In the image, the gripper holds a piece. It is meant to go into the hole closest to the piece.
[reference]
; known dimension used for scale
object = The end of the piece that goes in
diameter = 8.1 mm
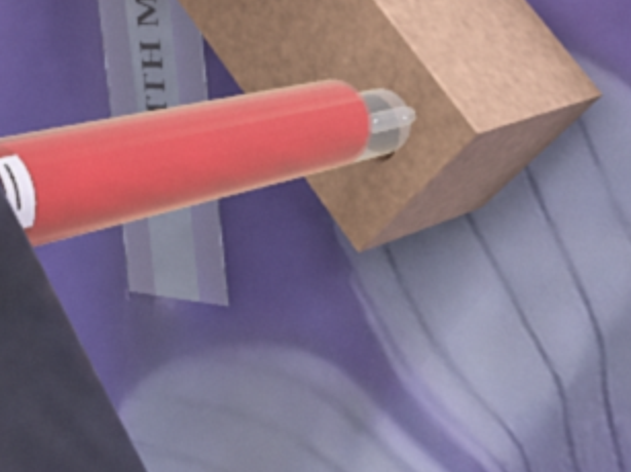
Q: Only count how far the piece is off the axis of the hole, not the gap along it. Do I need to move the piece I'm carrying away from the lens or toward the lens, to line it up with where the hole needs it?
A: I need to move it away from the lens.

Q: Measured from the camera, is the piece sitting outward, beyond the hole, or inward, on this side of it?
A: Inward

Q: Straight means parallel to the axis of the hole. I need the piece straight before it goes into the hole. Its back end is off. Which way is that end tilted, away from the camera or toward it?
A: Toward the camera.
